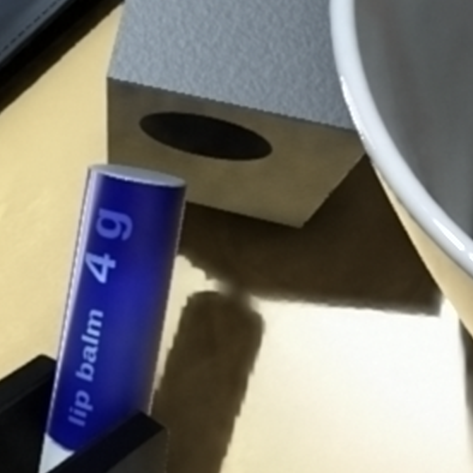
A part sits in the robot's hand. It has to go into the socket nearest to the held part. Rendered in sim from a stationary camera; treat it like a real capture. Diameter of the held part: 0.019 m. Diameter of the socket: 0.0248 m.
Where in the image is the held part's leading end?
[138, 172]
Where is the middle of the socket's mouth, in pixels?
[204, 137]
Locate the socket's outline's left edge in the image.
[139, 122]
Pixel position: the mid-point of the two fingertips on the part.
[100, 428]
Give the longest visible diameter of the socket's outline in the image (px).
136 px
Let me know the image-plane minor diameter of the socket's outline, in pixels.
40 px
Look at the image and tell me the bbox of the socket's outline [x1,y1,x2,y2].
[139, 112, 272, 160]
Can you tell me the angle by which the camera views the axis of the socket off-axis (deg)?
72°
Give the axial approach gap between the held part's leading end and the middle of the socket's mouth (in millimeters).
9.3 mm
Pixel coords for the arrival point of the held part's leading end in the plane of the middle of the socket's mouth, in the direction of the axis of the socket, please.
[148, 127]
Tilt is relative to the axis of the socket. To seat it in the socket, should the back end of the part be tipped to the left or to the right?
left
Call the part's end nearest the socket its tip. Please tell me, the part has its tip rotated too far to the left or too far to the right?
Too far to the left.
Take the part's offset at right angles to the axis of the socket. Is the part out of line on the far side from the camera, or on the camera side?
On the far side from the camera, 1.8 mm.
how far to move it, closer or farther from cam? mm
closer, 1.8 mm
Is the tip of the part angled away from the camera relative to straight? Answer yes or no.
no
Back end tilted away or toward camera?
away
